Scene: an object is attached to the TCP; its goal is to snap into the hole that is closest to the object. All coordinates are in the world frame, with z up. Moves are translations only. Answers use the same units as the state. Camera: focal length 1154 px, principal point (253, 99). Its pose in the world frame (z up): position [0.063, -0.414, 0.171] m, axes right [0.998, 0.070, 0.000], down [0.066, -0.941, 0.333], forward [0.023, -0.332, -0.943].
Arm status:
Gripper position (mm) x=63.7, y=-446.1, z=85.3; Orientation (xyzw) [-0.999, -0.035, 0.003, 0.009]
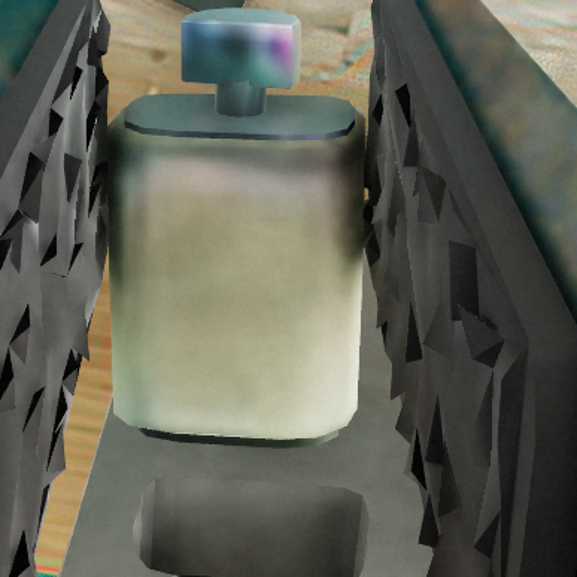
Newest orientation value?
[-0.999, -0.035, 0.003, 0.009]
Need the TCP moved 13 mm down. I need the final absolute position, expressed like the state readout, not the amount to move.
x=63.7, y=-446.1, z=72.3
